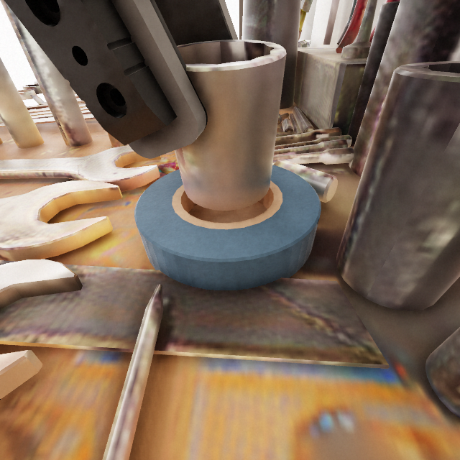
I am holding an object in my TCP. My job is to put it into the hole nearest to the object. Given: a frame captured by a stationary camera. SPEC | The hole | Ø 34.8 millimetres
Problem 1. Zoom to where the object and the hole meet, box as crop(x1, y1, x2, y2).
crop(90, 0, 370, 280)
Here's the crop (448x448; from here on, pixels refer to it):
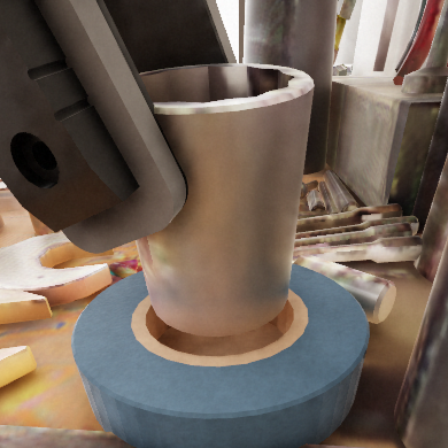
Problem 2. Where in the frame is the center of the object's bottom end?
[219, 291]
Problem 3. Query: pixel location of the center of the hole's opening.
[219, 311]
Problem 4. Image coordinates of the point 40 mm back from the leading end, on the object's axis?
[206, 83]
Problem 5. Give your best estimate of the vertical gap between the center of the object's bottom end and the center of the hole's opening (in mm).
4.0 mm
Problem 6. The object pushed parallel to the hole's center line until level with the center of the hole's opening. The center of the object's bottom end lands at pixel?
[220, 306]
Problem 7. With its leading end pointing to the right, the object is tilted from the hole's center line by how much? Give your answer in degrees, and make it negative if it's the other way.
1
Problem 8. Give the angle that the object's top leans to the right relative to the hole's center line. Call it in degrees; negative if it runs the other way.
-1
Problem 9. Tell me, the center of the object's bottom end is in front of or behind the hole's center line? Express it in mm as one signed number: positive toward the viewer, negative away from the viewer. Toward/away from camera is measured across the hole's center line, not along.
-2.6
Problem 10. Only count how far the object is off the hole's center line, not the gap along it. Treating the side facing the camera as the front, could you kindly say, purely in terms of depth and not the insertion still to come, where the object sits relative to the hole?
Behind it
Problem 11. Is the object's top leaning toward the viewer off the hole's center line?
yes
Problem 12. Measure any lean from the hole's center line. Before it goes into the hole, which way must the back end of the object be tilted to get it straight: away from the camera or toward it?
The back end must be tilted 7° away from the camera.
